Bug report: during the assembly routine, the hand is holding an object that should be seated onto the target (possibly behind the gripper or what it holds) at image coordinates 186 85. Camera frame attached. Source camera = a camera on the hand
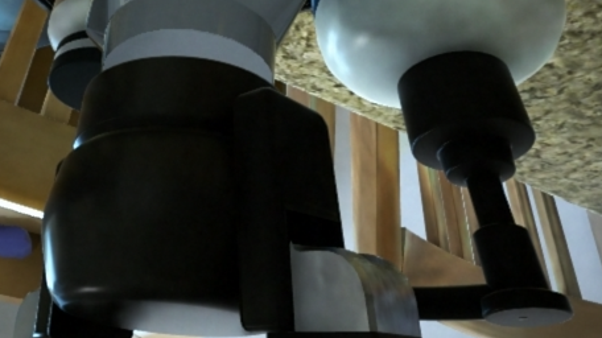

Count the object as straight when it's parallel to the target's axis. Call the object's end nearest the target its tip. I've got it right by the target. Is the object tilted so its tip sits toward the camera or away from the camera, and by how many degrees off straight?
Tip toward the camera, 4°

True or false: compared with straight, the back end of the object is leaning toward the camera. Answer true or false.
false

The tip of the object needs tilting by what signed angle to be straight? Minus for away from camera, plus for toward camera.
-4°
